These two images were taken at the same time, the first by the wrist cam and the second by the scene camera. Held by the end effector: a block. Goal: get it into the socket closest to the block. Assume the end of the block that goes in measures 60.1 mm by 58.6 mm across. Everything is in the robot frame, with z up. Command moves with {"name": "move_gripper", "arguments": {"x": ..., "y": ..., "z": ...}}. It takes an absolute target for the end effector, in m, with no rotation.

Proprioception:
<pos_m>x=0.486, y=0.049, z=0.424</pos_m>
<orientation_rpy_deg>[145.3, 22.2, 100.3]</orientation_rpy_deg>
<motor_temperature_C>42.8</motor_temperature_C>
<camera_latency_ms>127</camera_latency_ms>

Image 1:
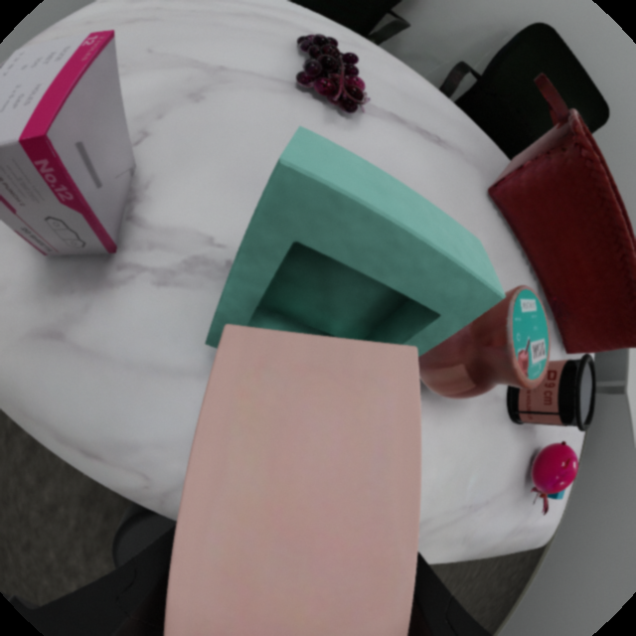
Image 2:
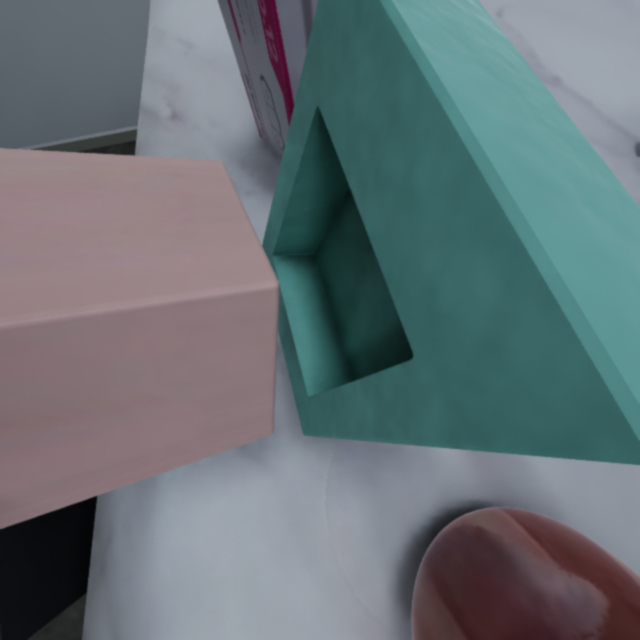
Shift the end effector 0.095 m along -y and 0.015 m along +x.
{"name": "move_gripper", "arguments": {"x": 0.501, "y": -0.046, "z": 0.424}}
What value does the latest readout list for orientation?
[145.3, 22.2, 100.3]
